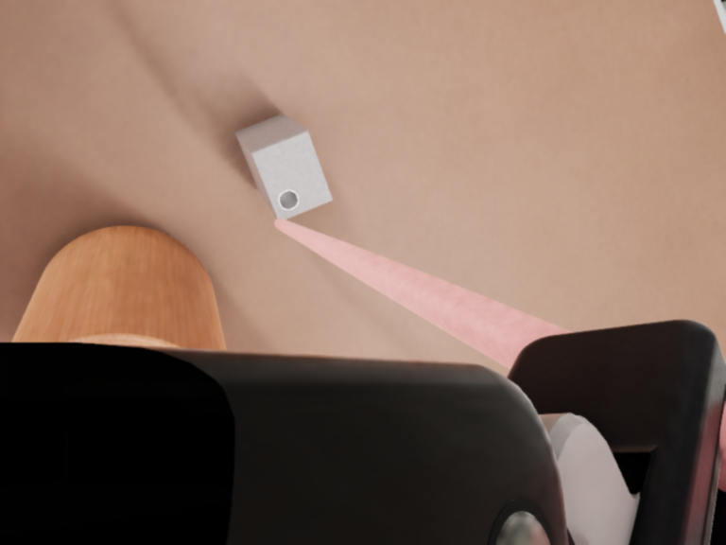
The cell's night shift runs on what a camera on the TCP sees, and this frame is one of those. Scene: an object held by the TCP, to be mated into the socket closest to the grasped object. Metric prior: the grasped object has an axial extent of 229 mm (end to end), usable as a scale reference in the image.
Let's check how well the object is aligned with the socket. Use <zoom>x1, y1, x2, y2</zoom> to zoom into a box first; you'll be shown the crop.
<zoom>210, 150, 310, 250</zoom>
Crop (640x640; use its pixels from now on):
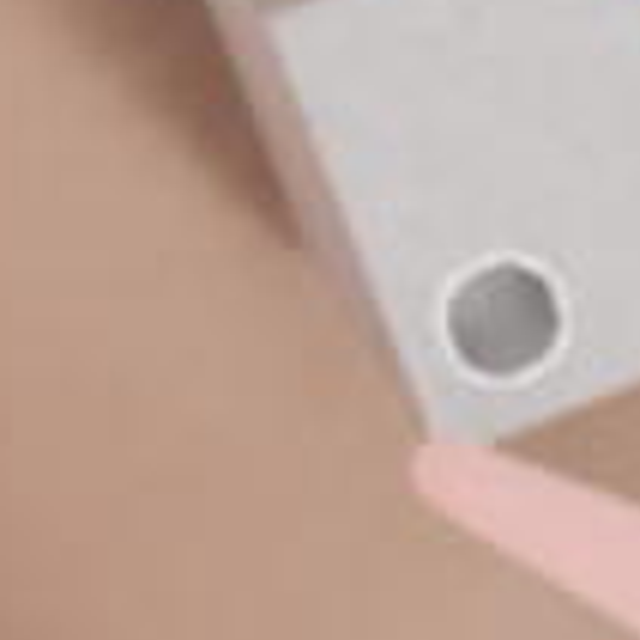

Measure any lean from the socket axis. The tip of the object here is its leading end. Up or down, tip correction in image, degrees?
Up 9°

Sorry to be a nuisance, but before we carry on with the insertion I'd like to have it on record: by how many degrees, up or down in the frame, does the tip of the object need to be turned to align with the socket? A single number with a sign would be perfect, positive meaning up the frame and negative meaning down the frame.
+9°

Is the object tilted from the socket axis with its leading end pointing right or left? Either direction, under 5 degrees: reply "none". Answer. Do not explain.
none

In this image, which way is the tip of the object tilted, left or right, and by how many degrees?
Left, 3 degrees

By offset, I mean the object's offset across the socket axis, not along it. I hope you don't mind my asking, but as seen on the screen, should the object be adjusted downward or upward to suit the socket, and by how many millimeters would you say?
Upward, 4 mm

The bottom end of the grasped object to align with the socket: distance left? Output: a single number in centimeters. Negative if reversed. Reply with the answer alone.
-0.7
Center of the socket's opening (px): [503, 320]
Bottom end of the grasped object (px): [438, 467]
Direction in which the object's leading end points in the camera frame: [-0.32, -0.17, 0.93]
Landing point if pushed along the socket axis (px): [394, 396]
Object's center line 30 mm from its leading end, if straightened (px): [530, 613]
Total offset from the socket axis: 0.8 cm
